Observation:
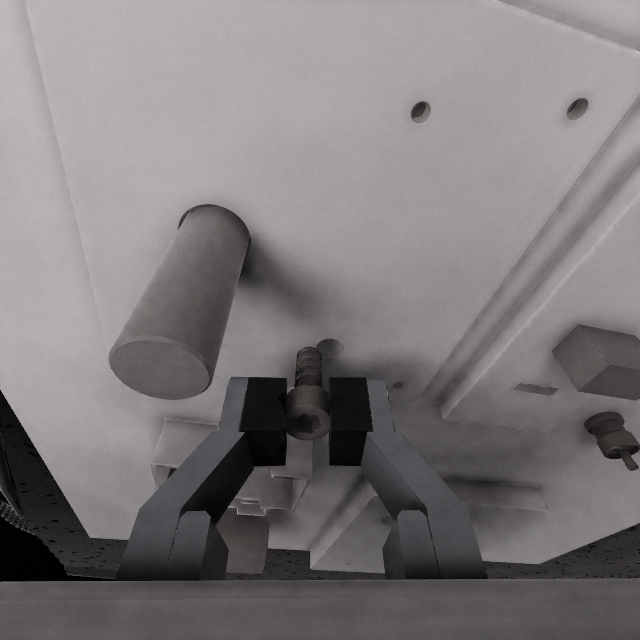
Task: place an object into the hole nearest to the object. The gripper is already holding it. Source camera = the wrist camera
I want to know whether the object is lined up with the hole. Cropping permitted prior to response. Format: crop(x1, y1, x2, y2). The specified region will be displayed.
crop(240, 320, 380, 460)
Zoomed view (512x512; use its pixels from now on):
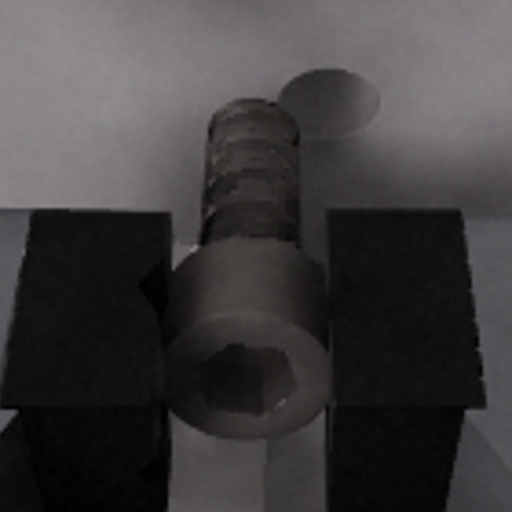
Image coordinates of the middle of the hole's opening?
x=329, y=105
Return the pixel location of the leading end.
x=253, y=133
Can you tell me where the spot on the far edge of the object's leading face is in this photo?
x=255, y=169
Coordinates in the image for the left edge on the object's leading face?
x=207, y=133
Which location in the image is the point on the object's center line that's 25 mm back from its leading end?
x=247, y=344
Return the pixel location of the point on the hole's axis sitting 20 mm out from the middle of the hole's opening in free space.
x=337, y=298
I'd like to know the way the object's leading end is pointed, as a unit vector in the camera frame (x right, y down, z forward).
[-0.01, -0.52, 0.86]
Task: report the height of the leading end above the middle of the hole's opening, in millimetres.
1.6 mm
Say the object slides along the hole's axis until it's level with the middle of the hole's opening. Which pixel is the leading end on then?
x=254, y=119
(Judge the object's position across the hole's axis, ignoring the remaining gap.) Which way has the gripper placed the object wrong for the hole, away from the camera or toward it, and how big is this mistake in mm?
Away from the camera, 1.7 mm.
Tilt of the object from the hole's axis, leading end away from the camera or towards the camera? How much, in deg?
away, 12°
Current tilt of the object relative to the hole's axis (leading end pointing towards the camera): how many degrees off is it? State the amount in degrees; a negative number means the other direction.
-12
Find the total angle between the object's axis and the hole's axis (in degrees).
12°
